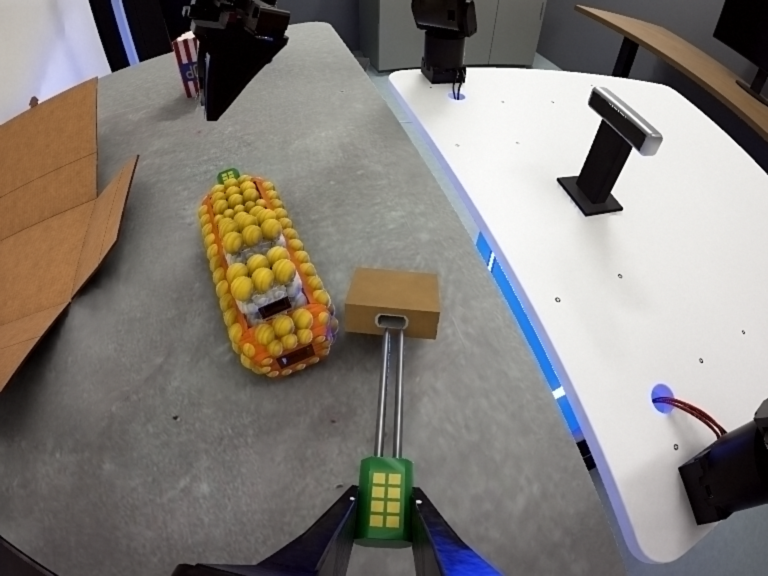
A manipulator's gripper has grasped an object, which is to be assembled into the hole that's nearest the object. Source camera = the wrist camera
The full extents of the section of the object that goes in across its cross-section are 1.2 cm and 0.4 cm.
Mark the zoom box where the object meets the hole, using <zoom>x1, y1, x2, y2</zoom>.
<zoom>330, 300, 440, 410</zoom>
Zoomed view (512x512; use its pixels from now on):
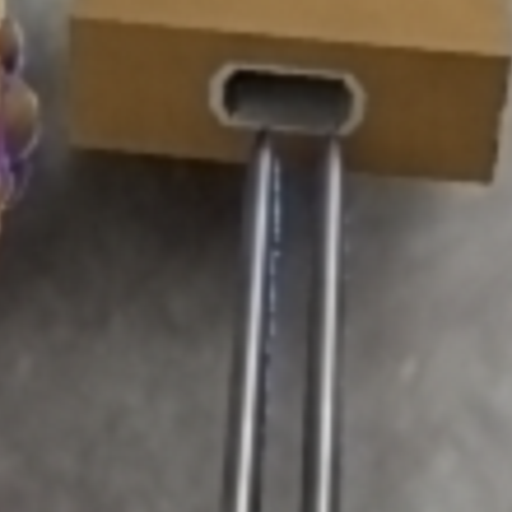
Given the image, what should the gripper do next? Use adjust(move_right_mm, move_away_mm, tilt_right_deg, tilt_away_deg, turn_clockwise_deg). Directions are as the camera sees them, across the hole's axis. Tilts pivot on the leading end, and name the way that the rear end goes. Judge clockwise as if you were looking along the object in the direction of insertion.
adjust(-1.8, -3.8, -3, -10, 1)
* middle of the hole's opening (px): [287, 100]
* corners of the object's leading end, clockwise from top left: [256, 124], [341, 129], [340, 142], [255, 137]
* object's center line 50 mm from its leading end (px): [282, 479]
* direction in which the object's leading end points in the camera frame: [0.05, -0.63, 0.78]
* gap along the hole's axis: 1.3 mm
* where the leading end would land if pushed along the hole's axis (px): [299, 127]
